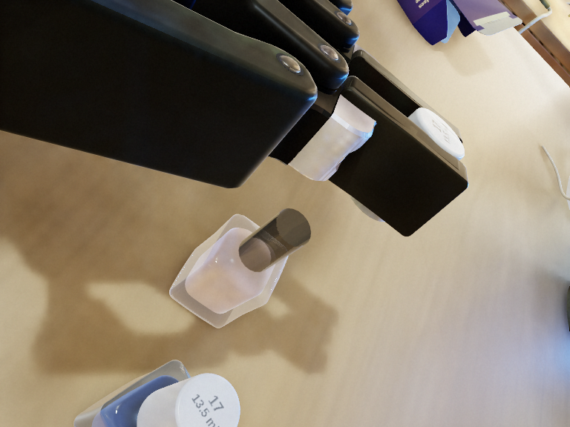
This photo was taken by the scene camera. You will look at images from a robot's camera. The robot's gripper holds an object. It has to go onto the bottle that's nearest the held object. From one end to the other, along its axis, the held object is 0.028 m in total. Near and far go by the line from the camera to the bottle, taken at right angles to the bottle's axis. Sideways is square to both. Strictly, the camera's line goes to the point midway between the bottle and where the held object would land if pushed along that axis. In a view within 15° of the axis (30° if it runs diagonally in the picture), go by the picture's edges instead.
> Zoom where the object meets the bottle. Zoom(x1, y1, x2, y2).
zoom(250, 30, 540, 320)
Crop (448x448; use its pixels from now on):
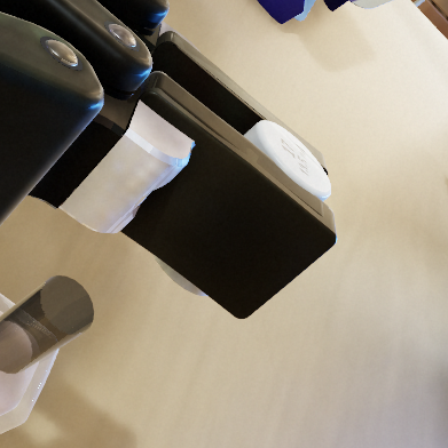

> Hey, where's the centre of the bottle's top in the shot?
[67, 304]

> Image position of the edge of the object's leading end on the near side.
[162, 270]

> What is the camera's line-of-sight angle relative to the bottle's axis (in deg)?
42 degrees

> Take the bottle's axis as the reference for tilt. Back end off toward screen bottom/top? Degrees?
Toward screen top, 8°

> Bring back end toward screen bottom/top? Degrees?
Toward screen bottom, 8°

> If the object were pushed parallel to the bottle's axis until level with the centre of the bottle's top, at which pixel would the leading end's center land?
[96, 313]

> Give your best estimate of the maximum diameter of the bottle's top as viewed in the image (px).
65 px

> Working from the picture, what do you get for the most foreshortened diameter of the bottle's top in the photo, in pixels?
48 px

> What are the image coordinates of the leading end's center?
[181, 258]

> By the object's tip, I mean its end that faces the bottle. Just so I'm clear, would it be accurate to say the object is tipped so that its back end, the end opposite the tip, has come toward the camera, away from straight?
No

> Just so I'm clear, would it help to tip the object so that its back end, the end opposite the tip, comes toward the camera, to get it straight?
Yes

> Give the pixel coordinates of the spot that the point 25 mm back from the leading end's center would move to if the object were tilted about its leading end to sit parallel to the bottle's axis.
[286, 190]

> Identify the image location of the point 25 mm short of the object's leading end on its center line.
[285, 166]

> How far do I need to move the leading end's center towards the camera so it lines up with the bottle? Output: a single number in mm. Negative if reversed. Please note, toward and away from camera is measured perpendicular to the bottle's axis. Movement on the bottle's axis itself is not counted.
5.4

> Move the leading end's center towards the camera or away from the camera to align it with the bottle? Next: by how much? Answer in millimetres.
towards, 5.4 mm

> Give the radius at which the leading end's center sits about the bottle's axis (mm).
7.2 mm
